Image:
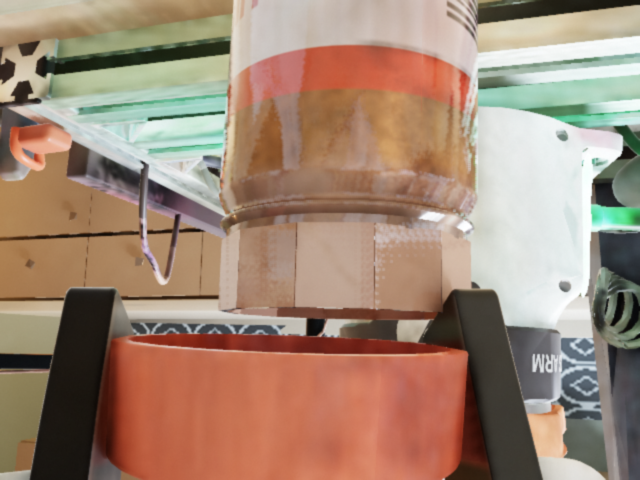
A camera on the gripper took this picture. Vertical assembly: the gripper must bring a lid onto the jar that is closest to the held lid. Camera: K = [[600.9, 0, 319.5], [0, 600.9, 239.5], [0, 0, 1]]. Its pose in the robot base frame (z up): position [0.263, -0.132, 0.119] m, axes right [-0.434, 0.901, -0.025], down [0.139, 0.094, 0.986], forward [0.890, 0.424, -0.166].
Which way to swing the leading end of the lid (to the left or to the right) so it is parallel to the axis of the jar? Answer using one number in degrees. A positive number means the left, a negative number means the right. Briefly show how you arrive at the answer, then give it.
Leading end at [291, 341]
10 mm back along its center line: [288, 403]
If it were straight, that would be at [289, 403]
The difference has a component of 0.6 px to the left
At about 6.15 px/mm, that's 0.6 / 6.15 = 0.1 mm
Its rear end leans asin(0.1 / 10) = 1° that way, so its leading end points to the right
Final answer: 1
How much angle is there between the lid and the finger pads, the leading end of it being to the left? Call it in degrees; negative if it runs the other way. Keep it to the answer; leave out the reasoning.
-2
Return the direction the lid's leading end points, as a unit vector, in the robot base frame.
[-0.05, -0.01, -1.00]
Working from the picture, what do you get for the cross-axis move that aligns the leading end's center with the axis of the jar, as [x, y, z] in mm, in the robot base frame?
[15.9, 18.2, 0.0]
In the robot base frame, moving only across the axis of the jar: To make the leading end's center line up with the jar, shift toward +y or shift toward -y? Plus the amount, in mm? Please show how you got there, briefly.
Move to the right ≈ 9.5 mm, along [-0.43, 0.90, 0.00]
Move further from the camera ≈ 22.2 mm, along [0.90, 0.43, 0.00]
y: 9.5 × 0.9 + 22.2 × 0.43 = 18.1 mm
Final answer: +y, 18.1 mm
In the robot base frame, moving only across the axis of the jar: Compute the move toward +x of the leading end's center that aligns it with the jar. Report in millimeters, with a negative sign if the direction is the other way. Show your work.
Move to the right ≈ 9.5 mm, along [-0.43, 0.90, 0.00]
Move further from the camera ≈ 22.2 mm, along [0.90, 0.43, 0.00]
x: 9.5 × -0.43 + 22.2 × 0.9 = 15.9 mm
Final answer: 15.9
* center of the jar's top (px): [344, 314]
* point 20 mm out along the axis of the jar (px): [342, 416]
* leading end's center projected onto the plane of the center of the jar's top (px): [292, 307]
